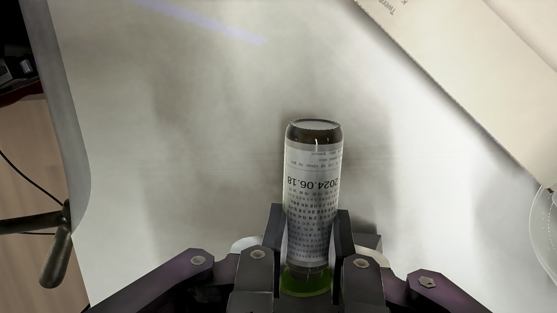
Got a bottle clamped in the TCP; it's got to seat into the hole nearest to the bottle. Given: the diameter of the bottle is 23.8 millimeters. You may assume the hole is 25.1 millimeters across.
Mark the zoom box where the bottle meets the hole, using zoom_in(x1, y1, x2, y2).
zoom_in(170, 63, 420, 313)
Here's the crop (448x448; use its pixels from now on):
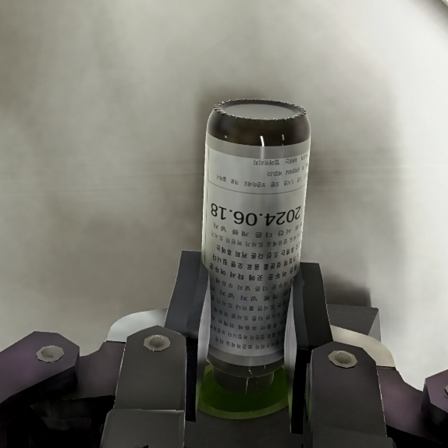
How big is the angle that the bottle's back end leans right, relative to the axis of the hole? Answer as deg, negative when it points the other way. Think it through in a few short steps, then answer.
Leading end at [242, 373]
50 mm back along its center line: [254, 196]
If it were straight, that would be at [220, 190]
The difference has a component of 31.9 px right
At about 4.15 px/mm, that's 31.9 / 4.15 = 7.7 mm
Its back end leans asin(7.7 / 50) = 9° that way, so its leading end points left
Final answer: +9
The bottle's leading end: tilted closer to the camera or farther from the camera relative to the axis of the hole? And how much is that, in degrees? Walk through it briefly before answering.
If it were straight, the bottle would be seen about 60° from end-on
It's seen about 53° from end-on
Its back end leans 60 - 53 = 7° closer to the camera, so its leading end points farther from the camera
Final answer: farther, 7°
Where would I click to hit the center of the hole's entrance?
[244, 384]
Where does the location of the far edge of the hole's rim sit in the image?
[241, 360]
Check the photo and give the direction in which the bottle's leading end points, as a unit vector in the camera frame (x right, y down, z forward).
[-0.03, 0.95, 0.32]
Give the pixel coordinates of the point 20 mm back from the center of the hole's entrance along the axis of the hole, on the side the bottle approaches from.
[236, 314]
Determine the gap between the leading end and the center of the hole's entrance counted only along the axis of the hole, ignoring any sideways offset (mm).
4.0 mm
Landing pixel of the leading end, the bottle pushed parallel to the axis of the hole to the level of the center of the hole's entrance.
[244, 387]
